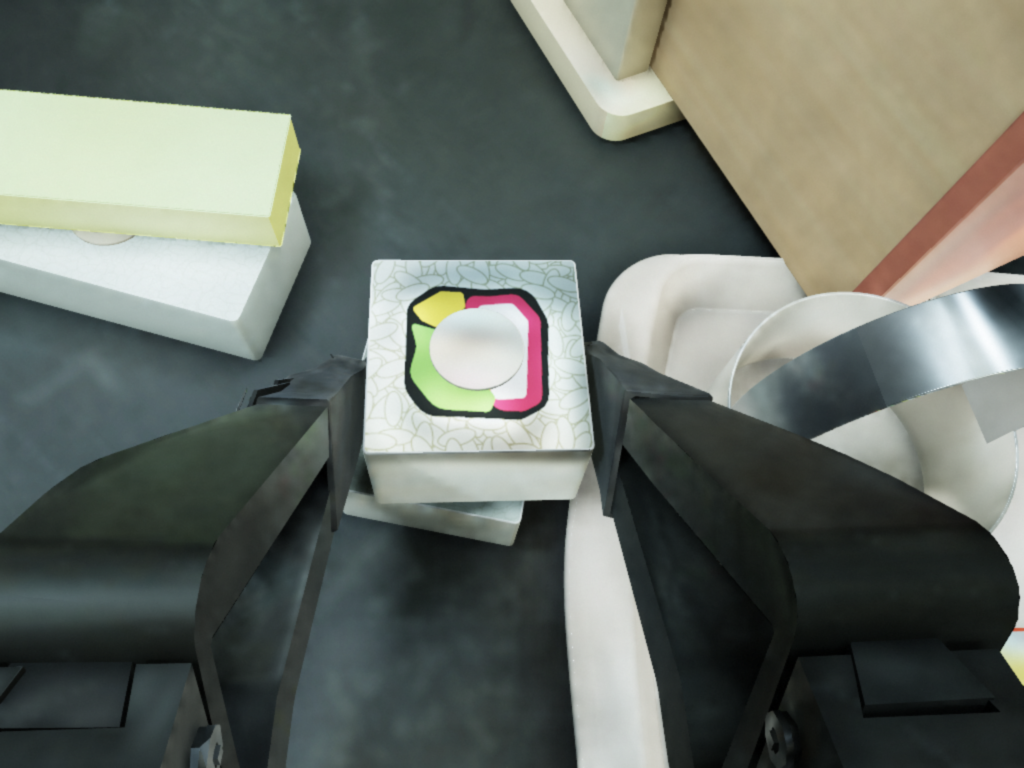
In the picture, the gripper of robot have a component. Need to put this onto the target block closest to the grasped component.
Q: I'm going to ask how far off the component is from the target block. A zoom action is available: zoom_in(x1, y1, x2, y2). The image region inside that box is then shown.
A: zoom_in(220, 210, 660, 650)
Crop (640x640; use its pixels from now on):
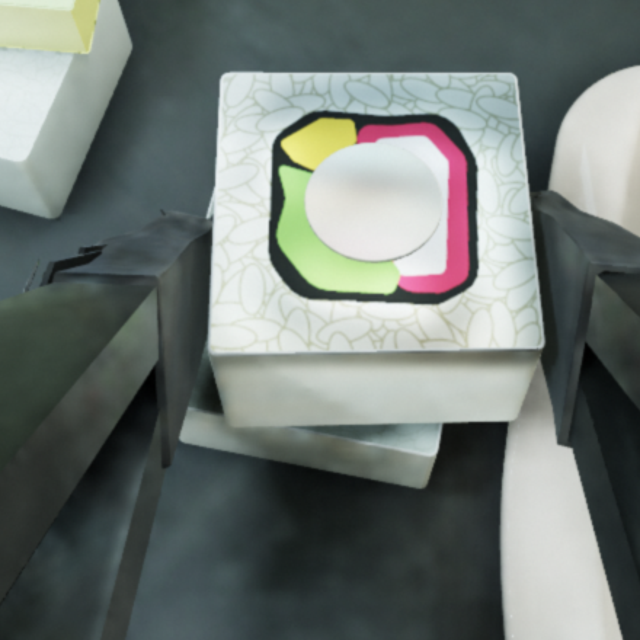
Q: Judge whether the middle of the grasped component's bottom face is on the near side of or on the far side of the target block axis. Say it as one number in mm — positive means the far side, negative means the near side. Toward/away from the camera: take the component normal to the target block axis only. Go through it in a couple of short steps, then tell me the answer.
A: Bottom at (370, 292), target block at (324, 299)
Gap along the axis ≈ 3.5 mm
Pushed straight on, it lands at (369, 301)
Its miss has a component of 2.2 px to the near side
Scale that way ≈ 6.88 px/mm
Offset = 2.2 / 6.88 = 0.3 mm
Answer: -0.3
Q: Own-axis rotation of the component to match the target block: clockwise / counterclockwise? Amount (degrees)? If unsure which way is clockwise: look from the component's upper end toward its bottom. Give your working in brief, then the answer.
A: Across its bottom, its midline runs from (231, 294) to (506, 290)
Matched to the target block, that would run from (236, 267) to (505, 316)
So it's rolled about 13° counterclockwise
Answer: 13° clockwise
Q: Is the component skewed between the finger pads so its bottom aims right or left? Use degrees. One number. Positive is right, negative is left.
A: 0
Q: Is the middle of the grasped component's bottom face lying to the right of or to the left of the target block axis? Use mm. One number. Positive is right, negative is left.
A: +6.2
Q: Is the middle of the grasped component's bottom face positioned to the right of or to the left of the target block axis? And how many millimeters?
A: 6.2 mm right
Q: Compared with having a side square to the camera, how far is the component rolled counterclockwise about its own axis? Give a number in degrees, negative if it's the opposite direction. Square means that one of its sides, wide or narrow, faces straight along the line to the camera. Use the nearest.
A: +3
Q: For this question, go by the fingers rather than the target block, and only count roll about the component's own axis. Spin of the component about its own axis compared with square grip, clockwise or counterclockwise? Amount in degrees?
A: 1° counterclockwise
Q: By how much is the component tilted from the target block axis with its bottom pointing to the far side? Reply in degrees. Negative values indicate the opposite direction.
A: -6
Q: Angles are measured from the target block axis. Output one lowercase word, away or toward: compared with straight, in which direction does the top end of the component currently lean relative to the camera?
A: away
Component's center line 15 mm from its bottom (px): (372, 237)
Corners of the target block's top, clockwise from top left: (221, 155), (483, 204), (438, 458), (151, 402)
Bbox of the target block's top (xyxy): [151, 155, 483, 458]
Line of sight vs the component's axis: 27°
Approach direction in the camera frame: [-0.06, 0.38, 0.92]
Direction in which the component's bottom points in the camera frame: [-0.06, 0.48, 0.88]
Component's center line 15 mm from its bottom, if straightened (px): (372, 249)
